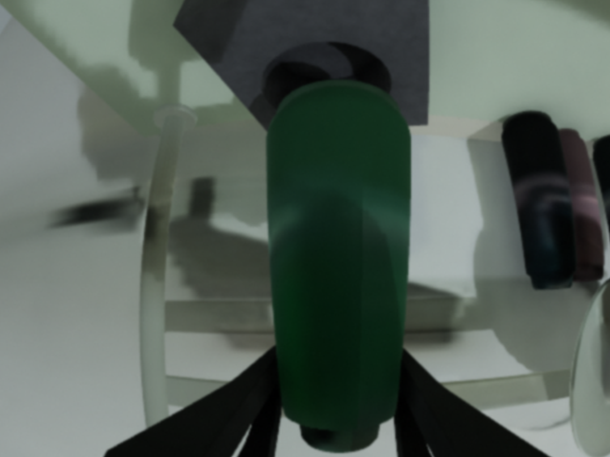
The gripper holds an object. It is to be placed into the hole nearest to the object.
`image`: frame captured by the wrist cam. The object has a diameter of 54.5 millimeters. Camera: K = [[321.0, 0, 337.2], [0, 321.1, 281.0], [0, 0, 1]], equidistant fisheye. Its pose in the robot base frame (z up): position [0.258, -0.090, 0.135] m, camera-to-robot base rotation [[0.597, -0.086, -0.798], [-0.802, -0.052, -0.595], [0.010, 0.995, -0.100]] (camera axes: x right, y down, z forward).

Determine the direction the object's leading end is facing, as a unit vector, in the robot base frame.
[0.01, 0.00, -1.00]
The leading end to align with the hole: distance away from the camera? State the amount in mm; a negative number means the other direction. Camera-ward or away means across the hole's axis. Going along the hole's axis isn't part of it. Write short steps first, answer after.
Leading end at (338, 118), hole at (326, 87)
Gap along the axis ≈ 19.5 mm
Pushed straight in, it lands at (338, 82)
Its miss has a component of 5.0 px towards the camera
Scale that way ≈ 1.45 px/mm
Offset = 5.0 / 1.45 = 3.4 mm
So: 3.4
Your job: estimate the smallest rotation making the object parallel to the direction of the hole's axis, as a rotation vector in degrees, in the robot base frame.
[0, 1, 0]
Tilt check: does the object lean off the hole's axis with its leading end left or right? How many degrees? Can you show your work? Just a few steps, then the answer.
Leading end at (338, 118)
50 mm back along its center line: (339, 240)
If it were straight, that would be at (340, 240)
The difference has a component of 0.9 px left
At about 2.89 px/mm, that's 0.9 / 2.89 = 0.3 mm
Its rear end leans asin(0.3 / 50) = 0° that way
So: 0°
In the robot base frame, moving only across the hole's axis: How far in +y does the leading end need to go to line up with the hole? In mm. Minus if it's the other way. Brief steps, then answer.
Move right ≈ -5.0 mm, along [0.59, -0.81, 0.00]
Move away from the camera ≈ 3.4 mm, along [-0.81, -0.59, 0.00]
y: -5.0 × -0.81 + 3.4 × -0.59 = 2.0 mm
So: 2.0
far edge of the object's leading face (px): (337, 147)
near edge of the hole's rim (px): (324, 41)
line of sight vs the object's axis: 56°
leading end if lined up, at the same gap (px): (325, 123)
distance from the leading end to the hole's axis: 6.1 mm
